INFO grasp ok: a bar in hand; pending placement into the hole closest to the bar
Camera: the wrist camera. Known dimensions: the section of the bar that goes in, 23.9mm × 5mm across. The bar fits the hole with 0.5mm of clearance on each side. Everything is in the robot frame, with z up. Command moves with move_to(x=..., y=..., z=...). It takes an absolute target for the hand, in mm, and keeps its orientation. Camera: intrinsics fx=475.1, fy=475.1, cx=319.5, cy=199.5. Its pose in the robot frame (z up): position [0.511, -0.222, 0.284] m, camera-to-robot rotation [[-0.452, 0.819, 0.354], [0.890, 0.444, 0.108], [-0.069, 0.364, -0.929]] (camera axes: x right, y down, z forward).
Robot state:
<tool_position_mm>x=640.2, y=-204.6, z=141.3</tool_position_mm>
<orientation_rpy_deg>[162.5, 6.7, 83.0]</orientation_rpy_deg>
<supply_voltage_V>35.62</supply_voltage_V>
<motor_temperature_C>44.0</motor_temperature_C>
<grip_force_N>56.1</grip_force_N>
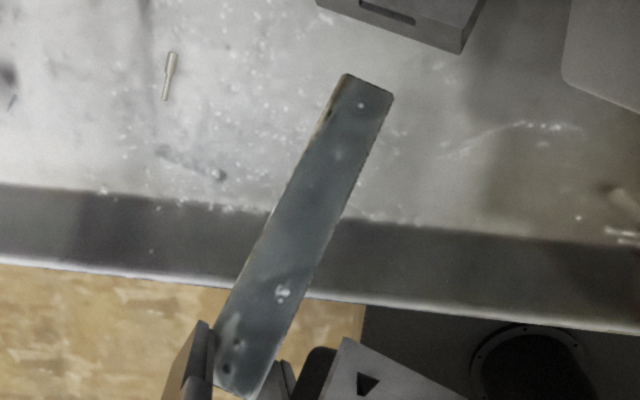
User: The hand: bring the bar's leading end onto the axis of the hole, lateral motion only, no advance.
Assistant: move_to(x=640.3, y=-210.8, z=141.1)
